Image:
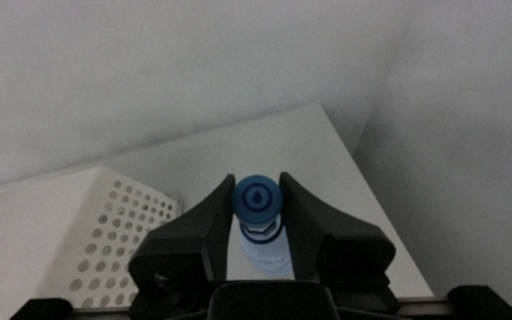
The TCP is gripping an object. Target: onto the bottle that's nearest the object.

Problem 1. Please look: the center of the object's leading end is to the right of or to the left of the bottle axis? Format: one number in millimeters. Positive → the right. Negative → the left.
+0.4

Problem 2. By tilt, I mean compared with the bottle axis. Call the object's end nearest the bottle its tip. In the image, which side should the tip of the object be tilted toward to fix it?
Right

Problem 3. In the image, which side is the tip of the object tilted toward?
Left

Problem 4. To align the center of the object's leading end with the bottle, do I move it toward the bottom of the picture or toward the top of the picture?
down

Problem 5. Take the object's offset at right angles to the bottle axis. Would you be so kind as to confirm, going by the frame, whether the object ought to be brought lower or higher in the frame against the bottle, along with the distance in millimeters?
Lower, 5.6 mm

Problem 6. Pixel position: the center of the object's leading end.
[256, 203]

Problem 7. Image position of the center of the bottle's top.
[257, 214]

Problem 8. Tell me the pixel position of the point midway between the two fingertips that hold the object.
[256, 187]

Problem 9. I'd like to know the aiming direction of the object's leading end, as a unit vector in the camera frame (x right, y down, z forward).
[-0.01, 0.52, 0.85]

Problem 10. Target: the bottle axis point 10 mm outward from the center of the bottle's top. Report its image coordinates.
[254, 209]

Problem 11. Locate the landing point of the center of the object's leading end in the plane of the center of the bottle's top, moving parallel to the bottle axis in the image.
[258, 205]

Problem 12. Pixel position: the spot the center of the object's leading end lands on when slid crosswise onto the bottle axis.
[256, 212]

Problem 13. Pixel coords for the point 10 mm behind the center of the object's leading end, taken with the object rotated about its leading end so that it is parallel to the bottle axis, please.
[253, 197]

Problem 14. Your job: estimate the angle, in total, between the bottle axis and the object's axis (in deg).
13 degrees
